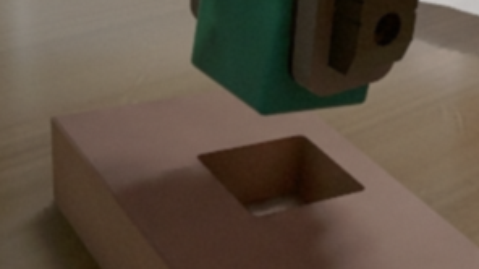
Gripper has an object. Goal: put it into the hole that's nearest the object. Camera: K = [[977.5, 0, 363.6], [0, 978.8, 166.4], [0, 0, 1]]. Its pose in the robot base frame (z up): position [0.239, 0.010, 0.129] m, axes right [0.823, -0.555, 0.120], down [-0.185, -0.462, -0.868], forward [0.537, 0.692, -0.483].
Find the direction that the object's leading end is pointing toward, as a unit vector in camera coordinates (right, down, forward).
[-0.21, 0.88, 0.42]

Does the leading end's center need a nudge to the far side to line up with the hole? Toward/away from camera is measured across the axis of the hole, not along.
yes

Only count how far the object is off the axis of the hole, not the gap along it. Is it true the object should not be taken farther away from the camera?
No

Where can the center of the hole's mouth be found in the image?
(280, 172)

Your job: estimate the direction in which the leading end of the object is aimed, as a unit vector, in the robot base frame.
[-0.12, 0.00, -0.99]

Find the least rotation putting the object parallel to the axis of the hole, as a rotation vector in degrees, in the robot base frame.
[0, -7, 0]

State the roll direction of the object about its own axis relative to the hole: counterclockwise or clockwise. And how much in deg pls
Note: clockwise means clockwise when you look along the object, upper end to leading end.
6° counterclockwise

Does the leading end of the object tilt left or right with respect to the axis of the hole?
left

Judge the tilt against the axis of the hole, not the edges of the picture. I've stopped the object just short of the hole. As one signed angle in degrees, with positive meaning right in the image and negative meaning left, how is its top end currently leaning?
6°

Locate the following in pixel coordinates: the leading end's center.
(277, 85)

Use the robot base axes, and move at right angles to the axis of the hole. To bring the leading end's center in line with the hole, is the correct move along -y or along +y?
+y

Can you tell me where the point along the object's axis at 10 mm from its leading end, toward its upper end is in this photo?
(286, 39)

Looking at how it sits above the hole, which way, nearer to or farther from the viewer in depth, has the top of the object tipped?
Away from the viewer

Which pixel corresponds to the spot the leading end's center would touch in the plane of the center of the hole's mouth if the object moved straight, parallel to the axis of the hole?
(269, 181)

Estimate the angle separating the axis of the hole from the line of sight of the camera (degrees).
60

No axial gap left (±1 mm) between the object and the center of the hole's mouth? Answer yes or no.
no

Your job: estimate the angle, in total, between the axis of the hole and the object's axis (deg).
7
